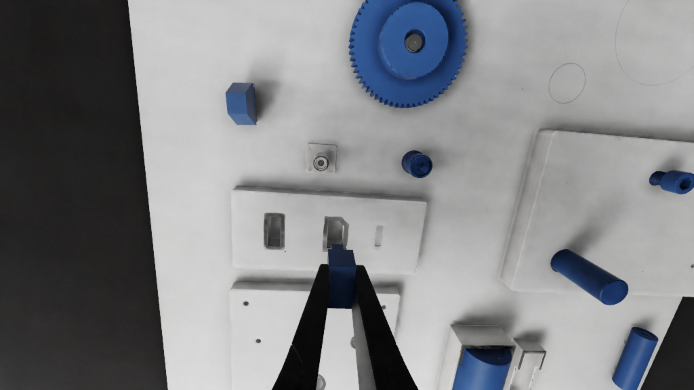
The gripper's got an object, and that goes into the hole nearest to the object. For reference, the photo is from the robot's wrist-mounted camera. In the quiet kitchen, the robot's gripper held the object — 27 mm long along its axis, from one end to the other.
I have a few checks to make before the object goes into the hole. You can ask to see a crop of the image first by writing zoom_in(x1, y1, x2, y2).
zoom_in(280, 190, 400, 310)
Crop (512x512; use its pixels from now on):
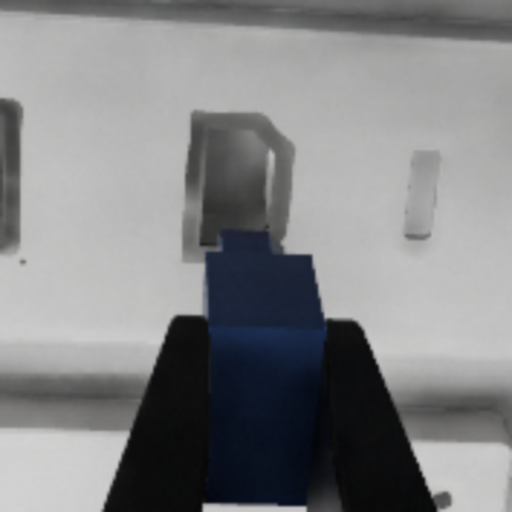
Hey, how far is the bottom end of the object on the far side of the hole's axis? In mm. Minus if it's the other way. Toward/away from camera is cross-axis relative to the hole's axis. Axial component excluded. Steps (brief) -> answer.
Leading end at (248, 292), hole at (237, 189)
Gap along the axis ≈ 27.4 mm
Pushed straight in, it lands at (239, 200)
Its miss has a component of 10.4 px farther from the camera
Scale that way ≈ 6.38 px/mm
Offset = 10.4 / 6.38 = 1.6 mm
So: 1.6
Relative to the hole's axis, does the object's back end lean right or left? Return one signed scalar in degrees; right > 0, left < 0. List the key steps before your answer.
Leading end at (248, 292)
20 mm back along its center line: (257, 382)
If it were straight, that would be at (255, 382)
The difference has a component of 1.1 px right
At about 9.27 px/mm, that's 1.1 / 9.27 = 0.1 mm
Its back end leans asin(0.1 / 20) = 0° that way
So: 0
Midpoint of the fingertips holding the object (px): (250, 331)
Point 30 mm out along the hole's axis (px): (246, 290)
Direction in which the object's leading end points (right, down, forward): [-0.08, -0.28, 0.96]
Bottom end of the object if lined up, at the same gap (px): (245, 280)
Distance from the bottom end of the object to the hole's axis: 1.6 mm
